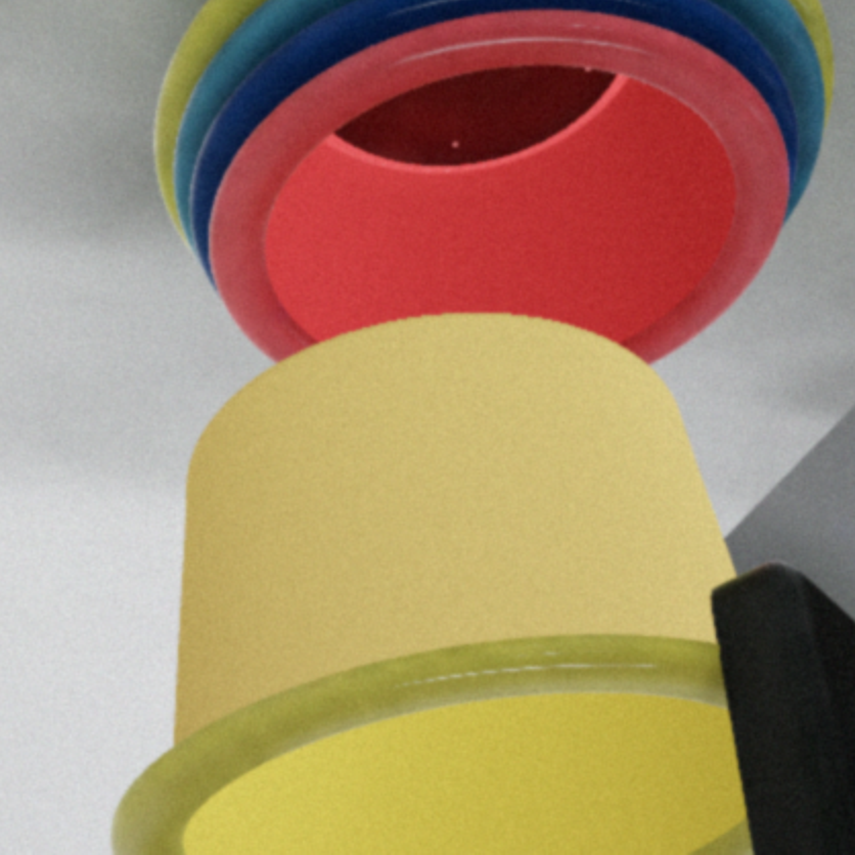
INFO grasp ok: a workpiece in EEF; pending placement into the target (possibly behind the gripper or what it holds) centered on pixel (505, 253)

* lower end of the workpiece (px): (435, 453)
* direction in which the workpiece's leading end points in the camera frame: [-0.12, -0.71, 0.69]
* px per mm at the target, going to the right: 8.5
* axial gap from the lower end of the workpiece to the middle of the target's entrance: 23 mm
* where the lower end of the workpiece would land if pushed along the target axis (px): (411, 290)
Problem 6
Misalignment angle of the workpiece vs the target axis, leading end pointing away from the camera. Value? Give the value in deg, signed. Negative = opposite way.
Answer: 1
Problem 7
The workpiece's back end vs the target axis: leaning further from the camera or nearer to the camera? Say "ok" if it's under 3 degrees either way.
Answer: ok
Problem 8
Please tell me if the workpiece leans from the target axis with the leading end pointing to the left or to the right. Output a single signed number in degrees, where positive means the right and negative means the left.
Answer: 0
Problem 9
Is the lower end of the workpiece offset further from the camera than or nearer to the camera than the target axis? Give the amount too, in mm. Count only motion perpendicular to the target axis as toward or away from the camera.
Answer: 4 mm further
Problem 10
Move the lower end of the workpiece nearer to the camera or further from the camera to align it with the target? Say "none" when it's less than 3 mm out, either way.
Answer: nearer
